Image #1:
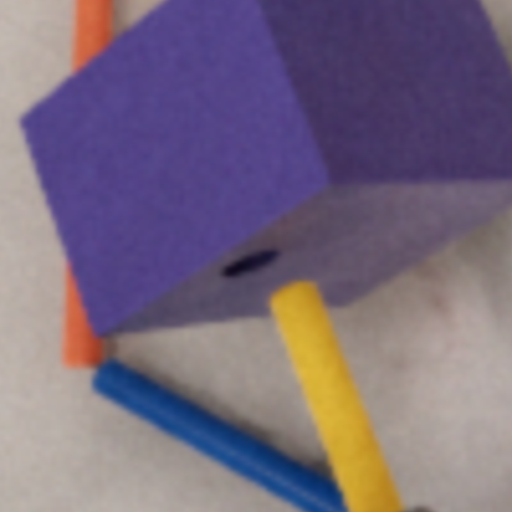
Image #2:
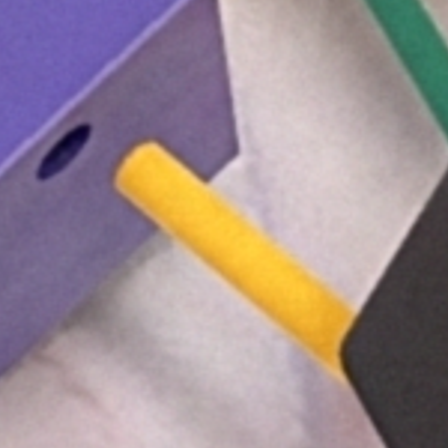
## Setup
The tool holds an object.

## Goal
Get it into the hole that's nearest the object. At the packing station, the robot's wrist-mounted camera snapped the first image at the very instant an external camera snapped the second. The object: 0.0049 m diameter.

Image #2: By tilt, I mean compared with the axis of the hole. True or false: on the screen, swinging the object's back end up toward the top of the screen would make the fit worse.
True
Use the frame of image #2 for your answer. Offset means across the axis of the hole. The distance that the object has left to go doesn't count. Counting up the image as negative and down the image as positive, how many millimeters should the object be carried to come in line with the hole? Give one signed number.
+3 mm
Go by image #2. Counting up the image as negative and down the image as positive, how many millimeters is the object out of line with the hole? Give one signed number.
-3 mm
